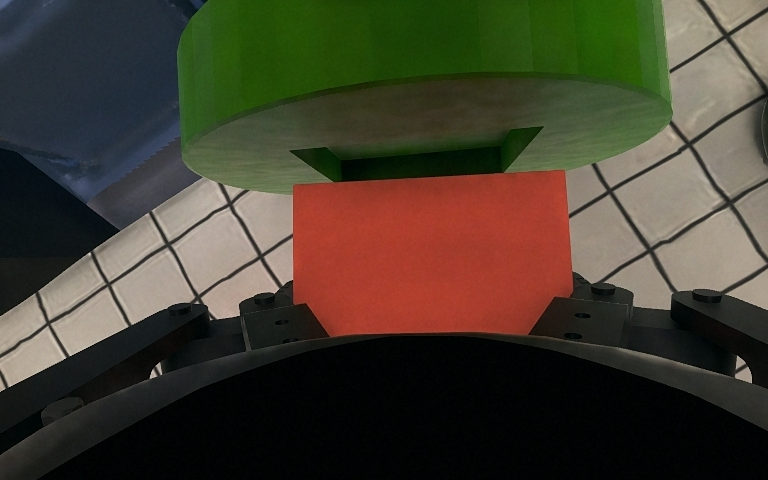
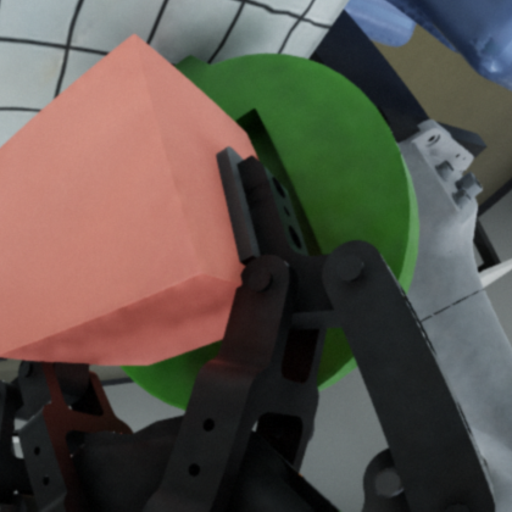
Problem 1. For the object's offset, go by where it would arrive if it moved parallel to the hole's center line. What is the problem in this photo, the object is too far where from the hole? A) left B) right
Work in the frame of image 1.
B

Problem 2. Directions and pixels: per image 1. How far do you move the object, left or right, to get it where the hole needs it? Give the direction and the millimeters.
2.0 mm left

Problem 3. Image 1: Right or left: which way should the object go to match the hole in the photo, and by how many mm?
Left, 2.0 mm

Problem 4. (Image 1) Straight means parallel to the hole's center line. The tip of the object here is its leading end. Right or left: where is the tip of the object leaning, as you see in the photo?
right

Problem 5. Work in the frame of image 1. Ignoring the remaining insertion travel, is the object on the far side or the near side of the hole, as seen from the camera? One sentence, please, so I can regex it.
It is on the near side.

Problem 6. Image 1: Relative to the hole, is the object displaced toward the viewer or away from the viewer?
Toward the viewer
